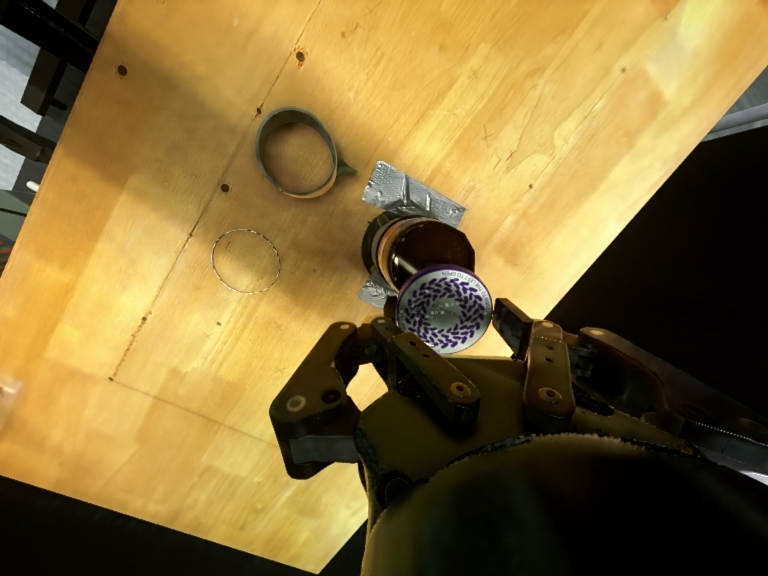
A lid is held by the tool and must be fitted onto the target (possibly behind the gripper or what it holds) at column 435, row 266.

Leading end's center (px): [441, 309]
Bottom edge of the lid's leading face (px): [438, 348]
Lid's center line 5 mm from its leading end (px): [443, 311]
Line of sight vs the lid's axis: 26 degrees
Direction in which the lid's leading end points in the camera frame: [0.07, -0.31, 0.95]
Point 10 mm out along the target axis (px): [440, 268]
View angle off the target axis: 20 degrees
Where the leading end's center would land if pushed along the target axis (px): [438, 305]

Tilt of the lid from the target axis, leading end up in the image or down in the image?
Up

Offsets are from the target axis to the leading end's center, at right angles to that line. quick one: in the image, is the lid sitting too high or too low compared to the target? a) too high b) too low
b

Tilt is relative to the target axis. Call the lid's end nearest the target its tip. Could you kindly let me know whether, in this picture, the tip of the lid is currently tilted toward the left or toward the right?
The tip is tilted toward the right.

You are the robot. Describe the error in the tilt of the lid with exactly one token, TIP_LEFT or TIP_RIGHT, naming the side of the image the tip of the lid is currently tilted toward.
TIP_RIGHT
